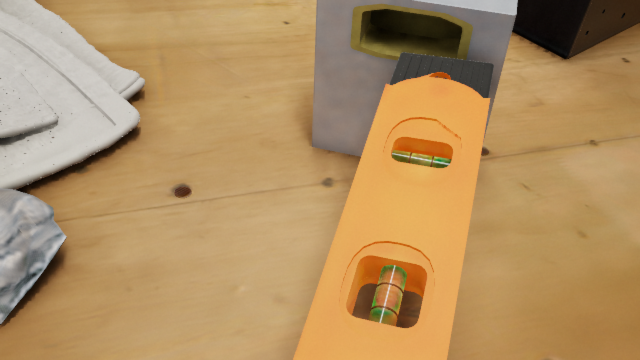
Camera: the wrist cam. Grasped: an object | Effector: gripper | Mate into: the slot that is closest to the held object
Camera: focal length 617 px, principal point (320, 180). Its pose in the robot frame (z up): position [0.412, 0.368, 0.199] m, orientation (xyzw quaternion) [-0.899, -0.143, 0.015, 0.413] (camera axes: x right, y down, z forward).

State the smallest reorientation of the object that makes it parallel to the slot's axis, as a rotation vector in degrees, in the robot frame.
[-9, 0, 0]
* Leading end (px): (446, 64)

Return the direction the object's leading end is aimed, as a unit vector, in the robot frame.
[0.00, 0.99, 0.16]
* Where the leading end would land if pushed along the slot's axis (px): (447, 57)

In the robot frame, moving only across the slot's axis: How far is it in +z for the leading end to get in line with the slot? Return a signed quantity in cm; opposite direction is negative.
0.62

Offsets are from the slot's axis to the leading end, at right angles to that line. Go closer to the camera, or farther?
Closer.

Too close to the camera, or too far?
Too far.
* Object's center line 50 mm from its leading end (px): (425, 145)

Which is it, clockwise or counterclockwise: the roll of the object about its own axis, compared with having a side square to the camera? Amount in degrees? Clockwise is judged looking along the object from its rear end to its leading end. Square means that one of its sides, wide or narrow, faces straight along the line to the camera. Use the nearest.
Counterclockwise, 6.0°

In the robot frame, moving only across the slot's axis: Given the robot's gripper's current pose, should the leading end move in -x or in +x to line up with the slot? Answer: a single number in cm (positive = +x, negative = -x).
-1.82

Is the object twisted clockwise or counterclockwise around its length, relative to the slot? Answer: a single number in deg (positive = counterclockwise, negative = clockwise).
3.1

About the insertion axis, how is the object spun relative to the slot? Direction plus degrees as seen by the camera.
CCW 3.1°

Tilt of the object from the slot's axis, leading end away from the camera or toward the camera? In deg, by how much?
Toward, 9.4°
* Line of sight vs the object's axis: 38.2°
